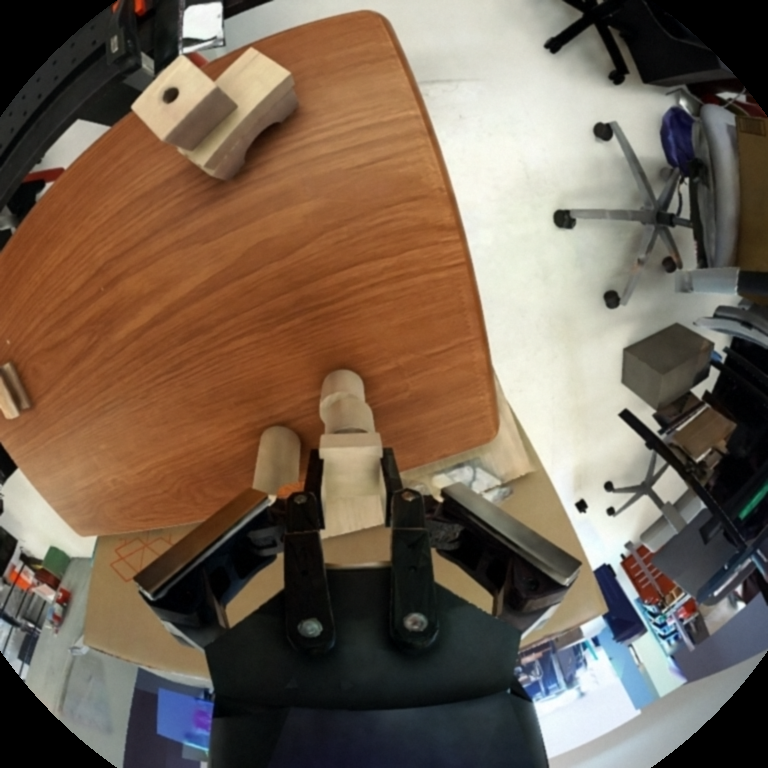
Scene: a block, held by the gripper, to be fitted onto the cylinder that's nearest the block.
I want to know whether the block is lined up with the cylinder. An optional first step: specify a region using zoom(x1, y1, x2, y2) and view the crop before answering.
zoom(290, 410, 390, 510)
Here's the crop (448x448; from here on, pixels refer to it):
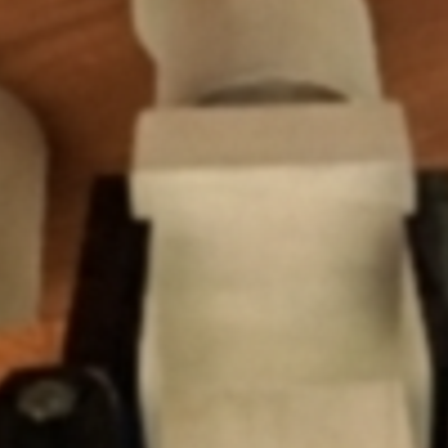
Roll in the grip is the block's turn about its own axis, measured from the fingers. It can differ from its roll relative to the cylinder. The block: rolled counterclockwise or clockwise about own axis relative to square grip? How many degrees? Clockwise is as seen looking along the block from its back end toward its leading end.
1.5 degrees counterclockwise
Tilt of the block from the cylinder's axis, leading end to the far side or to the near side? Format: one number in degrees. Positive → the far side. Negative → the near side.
10.2
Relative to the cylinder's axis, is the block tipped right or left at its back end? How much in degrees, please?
0.3 degrees left
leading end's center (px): (275, 213)
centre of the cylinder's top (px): (272, 172)
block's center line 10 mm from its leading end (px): (276, 260)
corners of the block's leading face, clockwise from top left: (136, 107), (402, 96), (403, 309), (158, 319)
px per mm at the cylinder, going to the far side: 6.3
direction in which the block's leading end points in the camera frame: [-0.11, -0.31, 0.94]
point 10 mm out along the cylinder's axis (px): (274, 228)
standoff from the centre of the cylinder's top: 7.5 mm
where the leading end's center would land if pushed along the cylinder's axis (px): (273, 172)
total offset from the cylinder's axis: 0.1 mm
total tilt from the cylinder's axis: 10.2 degrees
